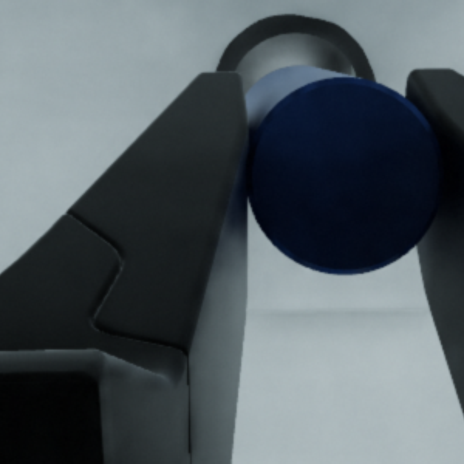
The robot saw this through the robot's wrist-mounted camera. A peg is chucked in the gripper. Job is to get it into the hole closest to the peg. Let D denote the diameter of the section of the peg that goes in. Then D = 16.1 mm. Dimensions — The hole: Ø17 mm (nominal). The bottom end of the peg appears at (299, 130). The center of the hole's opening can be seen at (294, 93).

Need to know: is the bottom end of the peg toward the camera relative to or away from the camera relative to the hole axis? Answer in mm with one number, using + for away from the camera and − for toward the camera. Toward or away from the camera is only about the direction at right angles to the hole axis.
-0.1
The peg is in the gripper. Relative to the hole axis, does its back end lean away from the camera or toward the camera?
toward
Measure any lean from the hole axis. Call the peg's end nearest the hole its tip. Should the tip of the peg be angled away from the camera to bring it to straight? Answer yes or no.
no
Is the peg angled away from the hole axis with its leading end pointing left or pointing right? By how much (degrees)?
3.5° left
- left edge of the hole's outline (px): (230, 104)
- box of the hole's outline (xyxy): [230, 33, 358, 152]
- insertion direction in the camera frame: [-0.01, -0.31, 0.95]
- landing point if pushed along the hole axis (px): (293, 93)
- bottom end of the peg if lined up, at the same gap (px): (300, 130)
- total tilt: 19.8°
